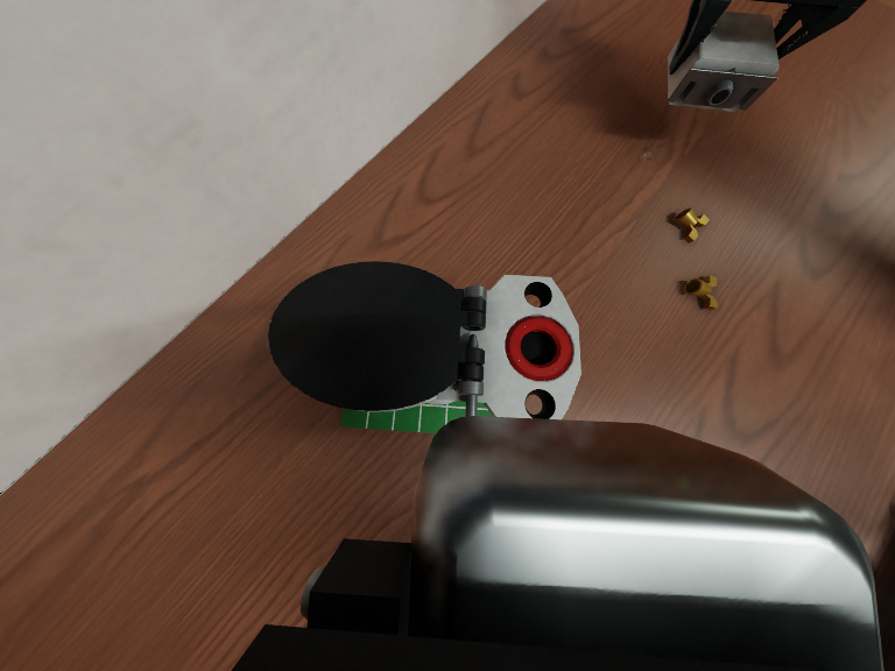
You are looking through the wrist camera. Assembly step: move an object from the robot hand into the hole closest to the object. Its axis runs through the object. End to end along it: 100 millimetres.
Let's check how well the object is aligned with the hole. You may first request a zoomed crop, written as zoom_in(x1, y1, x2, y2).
zoom_in(400, 280, 520, 400)
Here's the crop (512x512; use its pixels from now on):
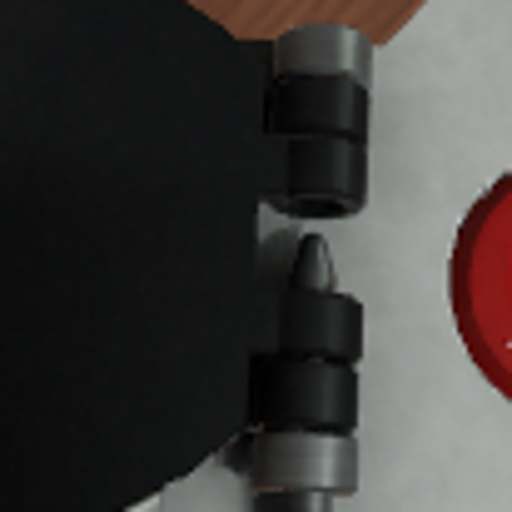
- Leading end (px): (313, 232)
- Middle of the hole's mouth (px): (315, 207)
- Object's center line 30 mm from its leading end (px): (308, 468)
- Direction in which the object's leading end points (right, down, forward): [0.05, -0.97, 0.24]
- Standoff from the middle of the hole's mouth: 3 mm
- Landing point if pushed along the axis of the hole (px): (314, 210)

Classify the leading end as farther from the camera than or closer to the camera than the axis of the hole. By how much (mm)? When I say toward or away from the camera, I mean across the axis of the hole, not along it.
Hard to tell from this view: probably between 5 mm closer and 6 mm farther. A closer look or another angle would help.
